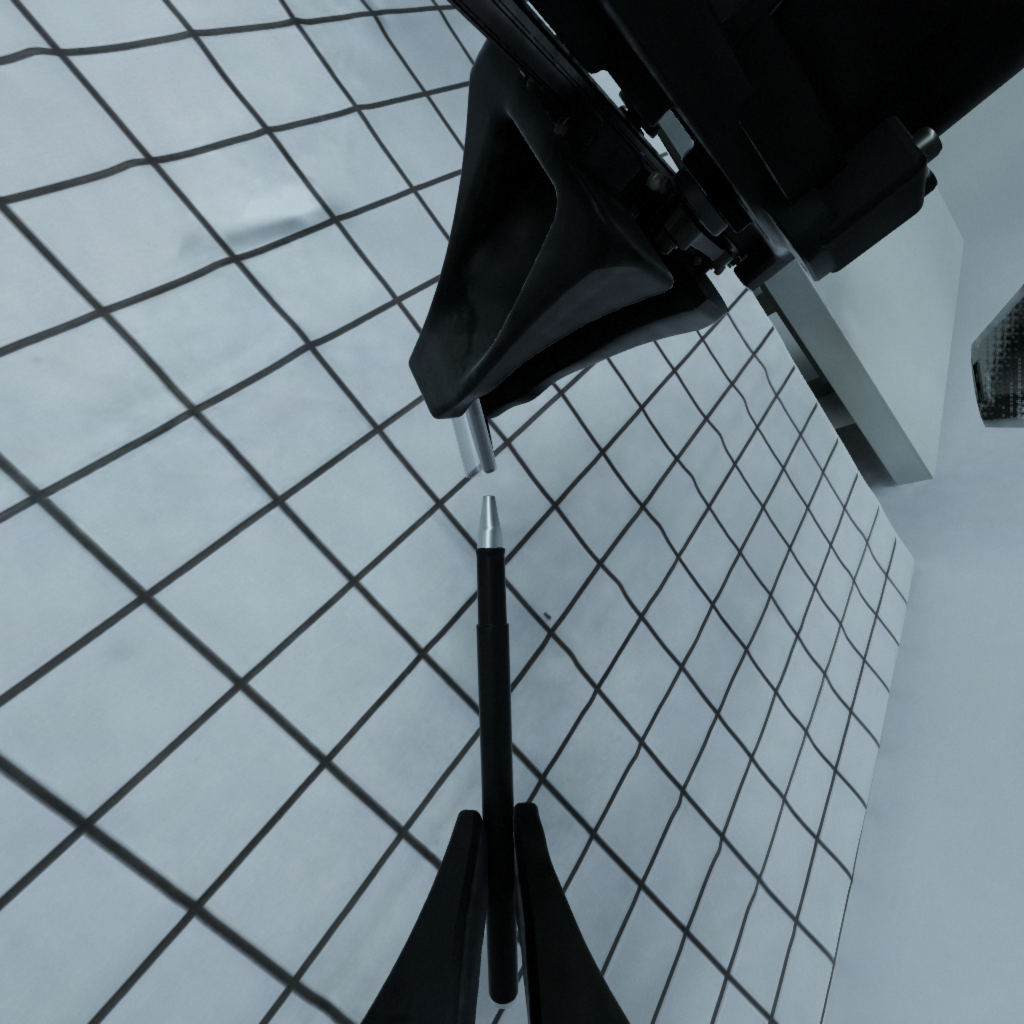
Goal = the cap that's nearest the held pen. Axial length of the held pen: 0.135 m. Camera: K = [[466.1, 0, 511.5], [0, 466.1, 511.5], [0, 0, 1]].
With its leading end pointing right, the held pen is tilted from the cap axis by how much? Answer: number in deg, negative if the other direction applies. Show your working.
Leading end at (488, 495)
50 mm back along its center line: (494, 671)
If it were straight, that would be at (532, 665)
The difference has a component of 39.1 px left
At about 3.54 px/mm, that's 39.1 / 3.54 = 11.0 mm
Its rear end leans asin(11.0 / 50) = 13° that way, so its leading end points right
Answer: 13

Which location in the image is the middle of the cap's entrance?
(481, 473)

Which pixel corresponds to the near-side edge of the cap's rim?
(481, 470)

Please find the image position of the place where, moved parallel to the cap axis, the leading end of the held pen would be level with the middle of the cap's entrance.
(482, 471)
